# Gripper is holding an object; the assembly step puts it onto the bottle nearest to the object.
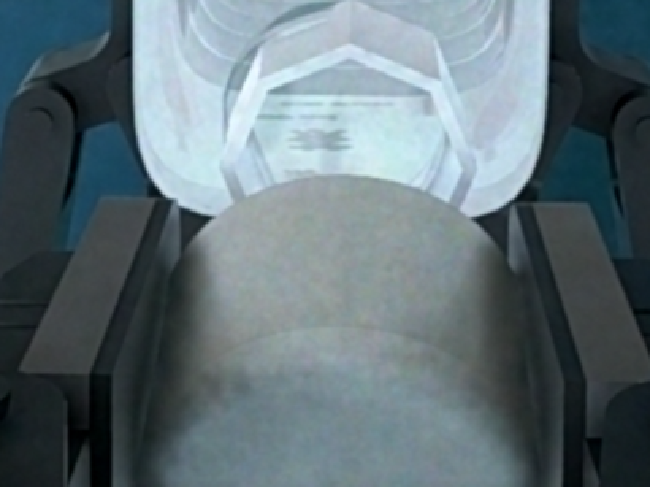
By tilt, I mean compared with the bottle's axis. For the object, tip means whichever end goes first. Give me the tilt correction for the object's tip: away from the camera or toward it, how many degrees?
Away from the camera, 13°

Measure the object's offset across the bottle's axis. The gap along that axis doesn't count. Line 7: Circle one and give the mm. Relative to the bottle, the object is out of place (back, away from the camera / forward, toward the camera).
Back, away from the camera, 5.0 mm
